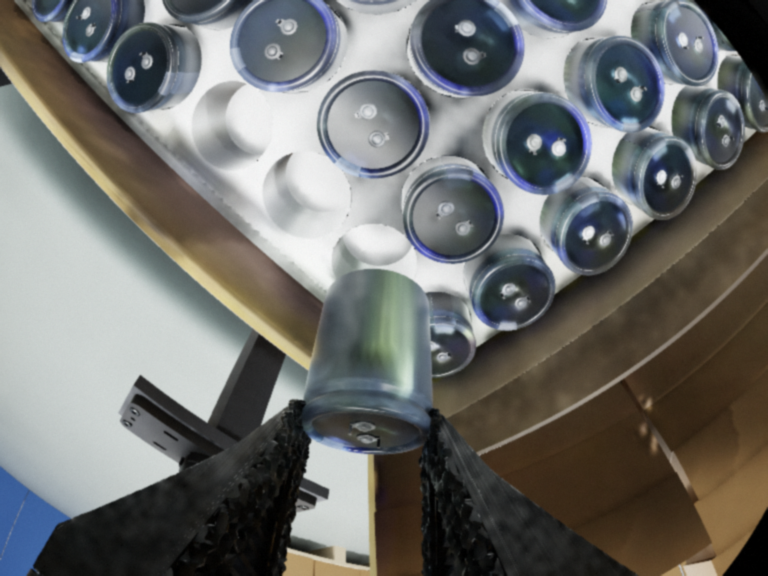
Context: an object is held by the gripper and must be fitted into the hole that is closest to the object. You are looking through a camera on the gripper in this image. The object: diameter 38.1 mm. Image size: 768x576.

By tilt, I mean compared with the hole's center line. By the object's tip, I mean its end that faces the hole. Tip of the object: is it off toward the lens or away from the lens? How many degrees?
Toward the lens, 12°
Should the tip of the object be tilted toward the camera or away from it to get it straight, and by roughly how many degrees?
Away from the camera, 12°
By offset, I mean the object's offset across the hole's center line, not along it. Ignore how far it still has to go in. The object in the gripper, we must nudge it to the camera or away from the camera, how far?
Away from the camera, 2 mm.
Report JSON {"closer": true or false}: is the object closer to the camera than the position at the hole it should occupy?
{"closer": true}
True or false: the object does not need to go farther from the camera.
False
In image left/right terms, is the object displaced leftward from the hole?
No
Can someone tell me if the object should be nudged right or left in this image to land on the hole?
It should be nudged left.
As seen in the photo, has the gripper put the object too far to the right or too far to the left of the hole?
It has put it too far to the right.
